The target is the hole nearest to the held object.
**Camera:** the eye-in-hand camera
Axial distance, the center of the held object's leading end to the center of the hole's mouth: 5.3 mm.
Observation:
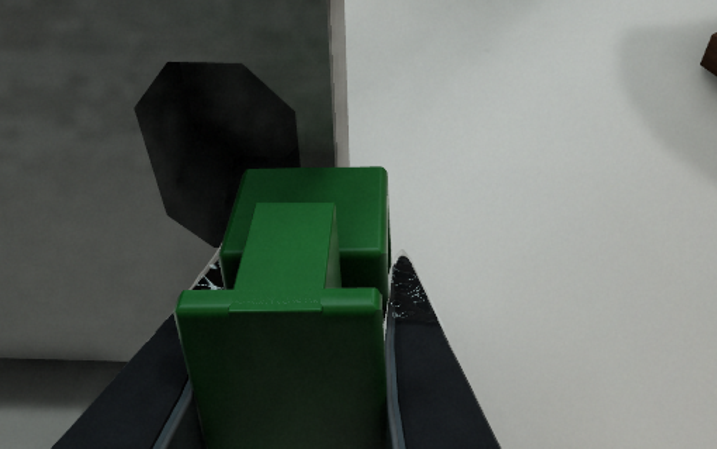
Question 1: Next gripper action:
Swing the held object's tail end 3° right and 13° away from the camera, pivoting on its leading end. Shift the held object 16.6 mm left and 6.3 mm towards the camera. Then guide it straight in.
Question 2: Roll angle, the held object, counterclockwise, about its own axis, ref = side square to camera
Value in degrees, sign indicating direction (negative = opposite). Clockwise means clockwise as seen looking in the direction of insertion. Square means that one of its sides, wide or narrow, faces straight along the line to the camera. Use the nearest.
10
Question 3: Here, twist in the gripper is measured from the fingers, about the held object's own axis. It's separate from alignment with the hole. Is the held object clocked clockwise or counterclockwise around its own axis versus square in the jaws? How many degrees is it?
Counterclockwise, 3°
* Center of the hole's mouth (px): [226, 167]
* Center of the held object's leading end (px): [322, 232]
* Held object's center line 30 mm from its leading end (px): [298, 413]
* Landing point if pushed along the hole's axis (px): [324, 204]
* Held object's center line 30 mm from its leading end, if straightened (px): [302, 442]
